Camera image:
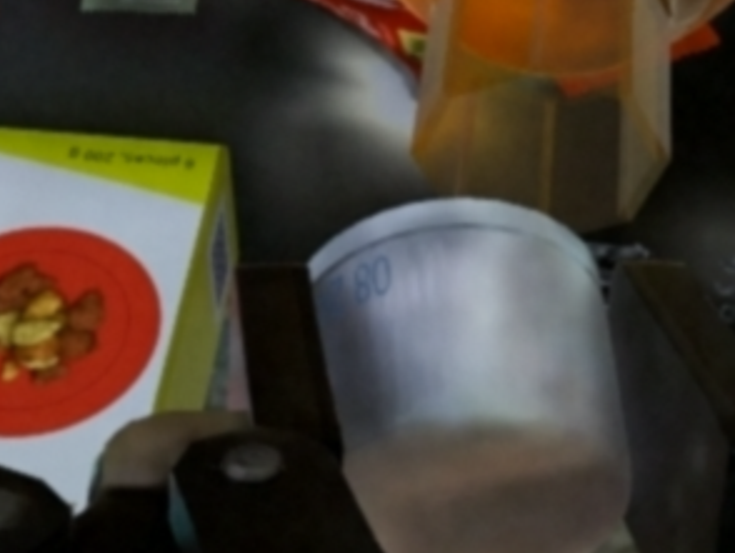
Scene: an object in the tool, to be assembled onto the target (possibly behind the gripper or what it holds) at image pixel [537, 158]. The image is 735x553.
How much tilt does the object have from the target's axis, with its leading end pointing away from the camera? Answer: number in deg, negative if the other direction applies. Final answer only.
1
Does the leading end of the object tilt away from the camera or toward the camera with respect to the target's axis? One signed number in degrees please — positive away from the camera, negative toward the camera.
1
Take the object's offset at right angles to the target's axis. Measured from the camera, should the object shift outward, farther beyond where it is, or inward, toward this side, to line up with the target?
Inward
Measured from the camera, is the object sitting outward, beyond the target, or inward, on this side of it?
Outward
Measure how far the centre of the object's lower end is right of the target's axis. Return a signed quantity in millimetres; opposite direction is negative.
-8.0
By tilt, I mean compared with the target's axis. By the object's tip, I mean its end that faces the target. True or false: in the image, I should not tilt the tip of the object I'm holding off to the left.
True
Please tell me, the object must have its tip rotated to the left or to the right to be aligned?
To the right.
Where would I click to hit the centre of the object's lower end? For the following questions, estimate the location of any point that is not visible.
(445, 304)
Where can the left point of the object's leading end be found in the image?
(290, 310)
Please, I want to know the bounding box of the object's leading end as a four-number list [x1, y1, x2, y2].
[290, 198, 599, 398]
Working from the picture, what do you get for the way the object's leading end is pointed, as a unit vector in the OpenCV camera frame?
[-0.03, -0.68, 0.74]
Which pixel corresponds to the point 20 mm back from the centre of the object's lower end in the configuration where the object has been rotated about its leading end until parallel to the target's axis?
(428, 475)
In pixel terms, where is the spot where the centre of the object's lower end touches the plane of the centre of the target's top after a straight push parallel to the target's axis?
(454, 214)
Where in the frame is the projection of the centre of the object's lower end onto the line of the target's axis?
(532, 249)
